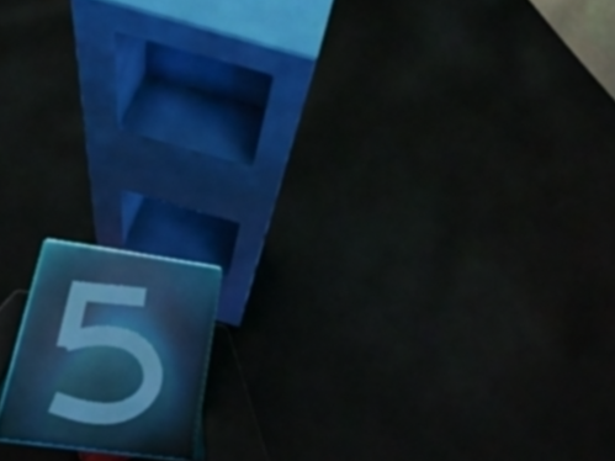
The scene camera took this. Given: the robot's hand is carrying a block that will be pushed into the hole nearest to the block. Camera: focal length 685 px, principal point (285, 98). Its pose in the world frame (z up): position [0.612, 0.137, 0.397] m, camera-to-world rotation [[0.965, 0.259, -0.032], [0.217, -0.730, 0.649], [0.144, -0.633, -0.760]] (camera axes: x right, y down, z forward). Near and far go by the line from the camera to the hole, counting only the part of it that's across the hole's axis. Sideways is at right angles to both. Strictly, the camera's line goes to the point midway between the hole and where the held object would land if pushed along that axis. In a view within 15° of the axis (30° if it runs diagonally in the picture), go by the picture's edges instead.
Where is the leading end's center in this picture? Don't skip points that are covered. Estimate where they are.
(131, 267)
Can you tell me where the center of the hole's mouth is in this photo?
(189, 104)
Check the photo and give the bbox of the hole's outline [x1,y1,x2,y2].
[113, 30, 273, 166]
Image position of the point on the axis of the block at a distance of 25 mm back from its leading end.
(101, 414)
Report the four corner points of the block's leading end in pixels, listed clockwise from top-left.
(44, 236), (223, 266), (199, 291), (53, 268)
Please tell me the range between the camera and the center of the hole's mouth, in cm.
14.7 cm
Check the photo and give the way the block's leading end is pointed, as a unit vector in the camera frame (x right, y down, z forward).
[0.11, -0.90, 0.43]
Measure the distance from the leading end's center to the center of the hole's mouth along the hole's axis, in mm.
36 mm
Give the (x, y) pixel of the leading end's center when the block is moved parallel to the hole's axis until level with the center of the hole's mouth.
(190, 124)
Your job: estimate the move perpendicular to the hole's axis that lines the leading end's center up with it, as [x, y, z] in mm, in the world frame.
[-0.5, 0.0, 6.7]
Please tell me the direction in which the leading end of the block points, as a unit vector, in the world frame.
[-0.14, 0.96, 0.25]
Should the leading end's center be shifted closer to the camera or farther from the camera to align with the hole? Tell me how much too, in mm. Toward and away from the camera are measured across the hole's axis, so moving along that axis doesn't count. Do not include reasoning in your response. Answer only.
closer, 7 mm
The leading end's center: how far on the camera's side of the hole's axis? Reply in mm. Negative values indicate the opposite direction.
-7
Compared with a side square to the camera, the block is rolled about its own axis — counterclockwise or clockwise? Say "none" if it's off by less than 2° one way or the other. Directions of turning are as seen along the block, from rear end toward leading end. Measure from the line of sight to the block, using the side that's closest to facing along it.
none
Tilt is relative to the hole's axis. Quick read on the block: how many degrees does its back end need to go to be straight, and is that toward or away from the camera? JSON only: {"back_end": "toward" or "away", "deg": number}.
{"back_end": "toward", "deg": 13}
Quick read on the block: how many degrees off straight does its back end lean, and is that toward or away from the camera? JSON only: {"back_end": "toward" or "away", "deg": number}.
{"back_end": "away", "deg": 13}
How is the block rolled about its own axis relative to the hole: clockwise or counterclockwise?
clockwise
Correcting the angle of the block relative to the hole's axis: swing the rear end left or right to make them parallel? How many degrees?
left, 11°
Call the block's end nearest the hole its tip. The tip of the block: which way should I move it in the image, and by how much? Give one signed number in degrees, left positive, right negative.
-11°
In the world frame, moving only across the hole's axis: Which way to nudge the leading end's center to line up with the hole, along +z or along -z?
+z
